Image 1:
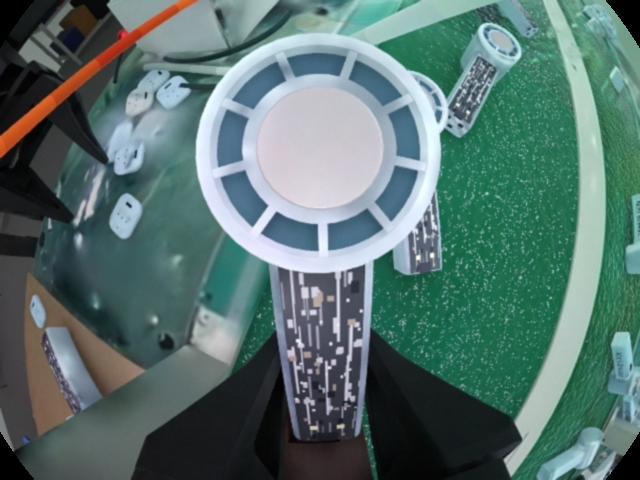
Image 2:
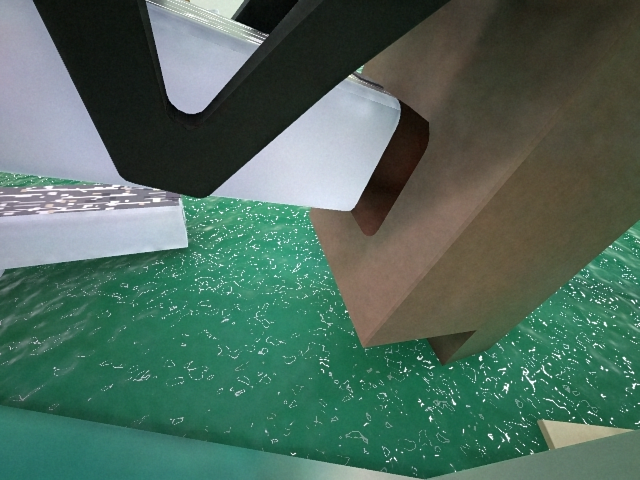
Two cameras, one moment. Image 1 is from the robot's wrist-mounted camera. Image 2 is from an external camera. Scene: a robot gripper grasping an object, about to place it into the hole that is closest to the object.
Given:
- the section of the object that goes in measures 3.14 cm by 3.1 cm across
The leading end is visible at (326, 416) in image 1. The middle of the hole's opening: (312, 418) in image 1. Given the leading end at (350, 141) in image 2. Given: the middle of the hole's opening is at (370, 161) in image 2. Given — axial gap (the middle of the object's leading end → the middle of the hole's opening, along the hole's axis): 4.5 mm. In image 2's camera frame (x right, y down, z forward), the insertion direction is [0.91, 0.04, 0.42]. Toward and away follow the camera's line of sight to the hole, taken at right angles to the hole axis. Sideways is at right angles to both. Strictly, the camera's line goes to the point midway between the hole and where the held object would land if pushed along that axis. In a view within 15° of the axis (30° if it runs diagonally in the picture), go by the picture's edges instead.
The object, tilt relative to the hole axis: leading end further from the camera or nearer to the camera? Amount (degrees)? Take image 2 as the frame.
2 deg further

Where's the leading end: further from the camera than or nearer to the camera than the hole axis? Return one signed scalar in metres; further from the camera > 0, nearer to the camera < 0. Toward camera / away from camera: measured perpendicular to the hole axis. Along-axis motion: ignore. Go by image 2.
0.0056

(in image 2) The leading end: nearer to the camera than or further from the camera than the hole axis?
further

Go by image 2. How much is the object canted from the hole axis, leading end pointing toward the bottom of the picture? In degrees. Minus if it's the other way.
1

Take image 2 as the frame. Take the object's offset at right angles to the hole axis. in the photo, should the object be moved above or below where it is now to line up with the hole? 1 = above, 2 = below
2

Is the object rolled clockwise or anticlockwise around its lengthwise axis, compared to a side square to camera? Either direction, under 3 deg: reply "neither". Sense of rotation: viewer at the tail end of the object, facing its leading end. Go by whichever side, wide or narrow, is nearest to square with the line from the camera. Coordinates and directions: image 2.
clockwise
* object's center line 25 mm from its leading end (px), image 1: (324, 383)
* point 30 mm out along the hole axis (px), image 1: (311, 379)
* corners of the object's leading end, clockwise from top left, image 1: (295, 395), (353, 392), (361, 438), (293, 441)
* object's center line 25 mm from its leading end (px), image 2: (263, 118)
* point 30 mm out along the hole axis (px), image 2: (263, 139)
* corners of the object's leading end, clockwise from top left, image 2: (352, 66), (410, 103), (349, 218), (316, 163)
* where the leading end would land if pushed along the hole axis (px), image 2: (364, 144)
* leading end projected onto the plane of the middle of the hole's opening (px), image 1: (326, 421)
